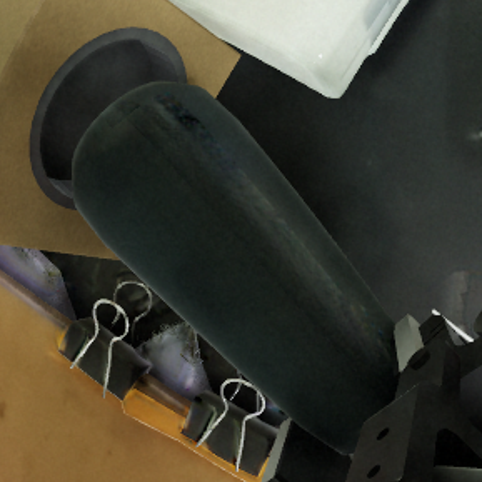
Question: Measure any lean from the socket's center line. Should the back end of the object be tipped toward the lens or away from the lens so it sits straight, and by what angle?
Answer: Toward the lens, 16.0°
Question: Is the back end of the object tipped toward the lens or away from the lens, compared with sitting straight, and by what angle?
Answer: Away from the lens, 16.0°
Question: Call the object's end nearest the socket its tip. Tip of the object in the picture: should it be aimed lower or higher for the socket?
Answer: lower
